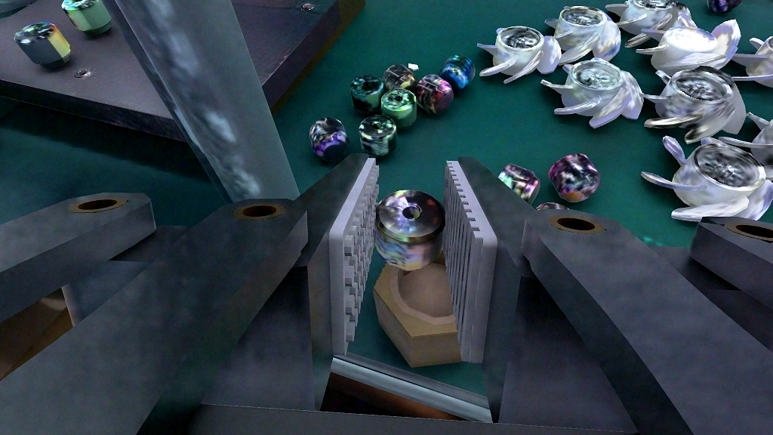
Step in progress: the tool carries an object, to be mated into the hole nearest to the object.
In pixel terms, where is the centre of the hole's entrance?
(435, 280)
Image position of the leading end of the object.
(407, 252)
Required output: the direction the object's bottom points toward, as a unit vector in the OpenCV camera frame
[-0.01, 0.68, 0.73]
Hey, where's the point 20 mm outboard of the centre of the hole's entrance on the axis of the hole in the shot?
(438, 248)
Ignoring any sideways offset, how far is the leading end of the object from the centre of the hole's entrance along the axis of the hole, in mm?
20 mm
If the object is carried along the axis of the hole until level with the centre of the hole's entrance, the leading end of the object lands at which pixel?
(408, 283)
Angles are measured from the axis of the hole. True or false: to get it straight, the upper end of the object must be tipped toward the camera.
True
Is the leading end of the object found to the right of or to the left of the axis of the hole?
left
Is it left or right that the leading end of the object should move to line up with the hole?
right
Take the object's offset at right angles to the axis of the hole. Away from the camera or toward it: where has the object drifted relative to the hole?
Toward it
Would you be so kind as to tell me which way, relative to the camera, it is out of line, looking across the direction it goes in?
Toward the camera
